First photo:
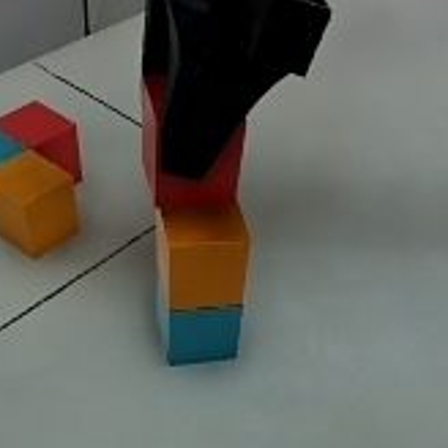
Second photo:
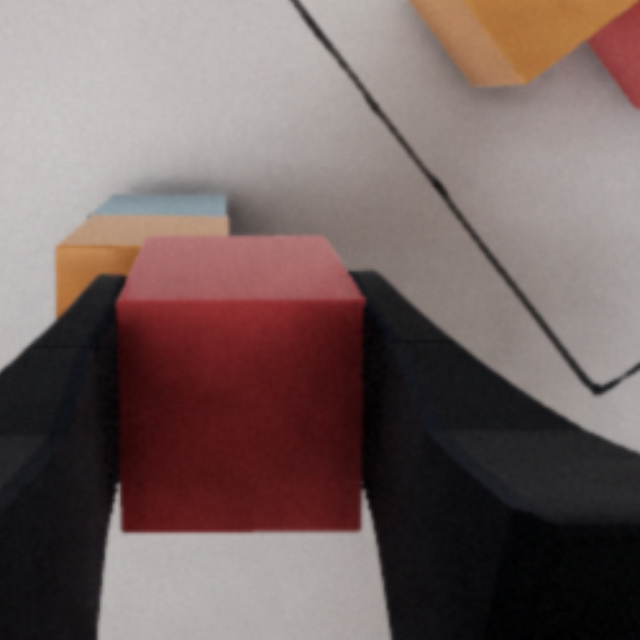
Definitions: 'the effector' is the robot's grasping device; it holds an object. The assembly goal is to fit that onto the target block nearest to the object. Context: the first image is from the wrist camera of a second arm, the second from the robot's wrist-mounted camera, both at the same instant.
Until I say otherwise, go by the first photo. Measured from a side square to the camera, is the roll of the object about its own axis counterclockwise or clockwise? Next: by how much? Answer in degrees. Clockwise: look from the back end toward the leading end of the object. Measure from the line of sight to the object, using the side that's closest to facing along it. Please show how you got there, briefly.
Across its leading end, its midline runs from (147, 184) to (226, 181)
Square to the camera, that would run from (147, 178) to (227, 187)
So it's rolled about 13° counterclockwise
Final answer: Counterclockwise, 13°
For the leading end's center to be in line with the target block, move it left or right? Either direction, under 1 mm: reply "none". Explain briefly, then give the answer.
Leading end at (187, 182), target block at (202, 216)
Gap along the axis ≈ 3.6 mm
Pushed straight on, it lands at (187, 189)
Its miss has a component of 16.5 px left
Scale that way ≈ 2.02 px/mm
Offset = 16.5 / 2.02 = 8.2 mm
Final answer: Right
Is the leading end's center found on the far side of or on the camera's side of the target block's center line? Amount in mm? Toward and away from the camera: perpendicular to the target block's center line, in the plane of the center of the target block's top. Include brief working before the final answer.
The first photo: leading end at (187, 182), target block at (202, 216)
The second photo: leading end at (235, 322), target block at (140, 331)
Let g be the gap along the axis, d the offset away from the first photo's camera, and s the offset to the right in the first photo
s ≈ -8.2 mm
In the first photo it looks 14.7 mm out along the axis: 0.82 g + 0.57 d + 0.01 s = 14.7
In the second photo it looks 19.1 mm across the axis (right is positive): 0.99 d + 0.16 s = 19.1
Solving: g = 3.7 mm, d = 20.6 mm
Final answer: Far side, 20.6 mm
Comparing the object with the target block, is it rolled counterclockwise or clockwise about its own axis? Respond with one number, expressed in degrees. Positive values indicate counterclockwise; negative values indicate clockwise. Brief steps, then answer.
Across its leading end, its midline runs from (147, 184) to (226, 181)
Matched to the target block, that would run from (147, 183) to (226, 182)
So it's rolled about 1° counterclockwise
Final answer: 1
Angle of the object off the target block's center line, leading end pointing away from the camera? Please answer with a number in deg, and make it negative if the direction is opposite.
-2
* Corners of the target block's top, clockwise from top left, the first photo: (155, 194), (234, 188), (251, 239), (168, 246)
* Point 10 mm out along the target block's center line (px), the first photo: (203, 197)
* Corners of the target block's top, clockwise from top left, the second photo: (52, 244), (229, 246), (227, 417), (54, 413)
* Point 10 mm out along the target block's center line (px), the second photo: (133, 348)
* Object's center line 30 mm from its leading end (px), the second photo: (239, 389)
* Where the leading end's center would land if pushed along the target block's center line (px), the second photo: (235, 316)
